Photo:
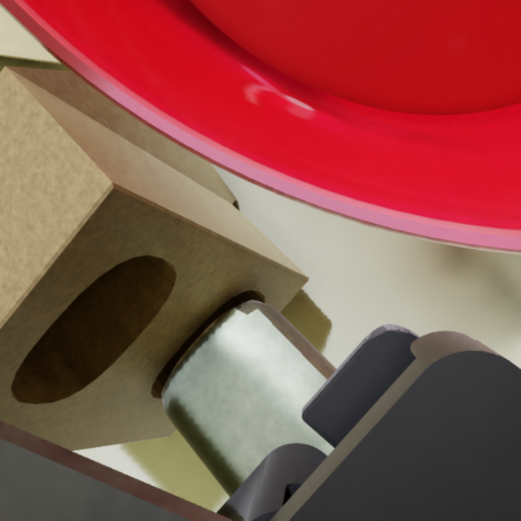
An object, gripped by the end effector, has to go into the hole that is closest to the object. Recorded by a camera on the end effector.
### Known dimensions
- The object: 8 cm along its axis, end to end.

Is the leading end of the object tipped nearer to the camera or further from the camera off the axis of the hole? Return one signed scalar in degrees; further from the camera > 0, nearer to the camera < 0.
0

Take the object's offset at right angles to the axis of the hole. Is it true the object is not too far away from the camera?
Yes

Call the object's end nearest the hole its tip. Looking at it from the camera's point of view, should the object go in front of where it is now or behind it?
behind

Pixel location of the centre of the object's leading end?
(208, 344)

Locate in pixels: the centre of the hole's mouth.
(209, 346)

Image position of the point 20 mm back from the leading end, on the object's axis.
(249, 391)

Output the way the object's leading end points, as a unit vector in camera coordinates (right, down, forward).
[-0.65, -0.63, 0.43]

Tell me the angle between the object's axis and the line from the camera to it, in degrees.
67°

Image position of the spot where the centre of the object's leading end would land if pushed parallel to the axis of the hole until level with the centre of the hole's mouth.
(205, 342)
